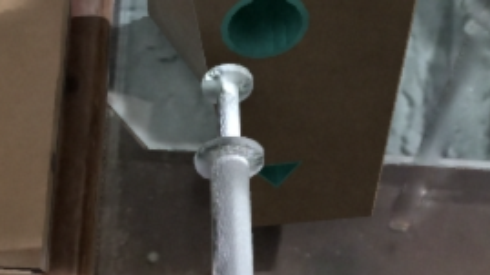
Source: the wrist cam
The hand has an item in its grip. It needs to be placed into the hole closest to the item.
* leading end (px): (227, 82)
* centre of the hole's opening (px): (264, 27)
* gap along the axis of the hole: 12.7 mm
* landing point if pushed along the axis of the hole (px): (225, 30)
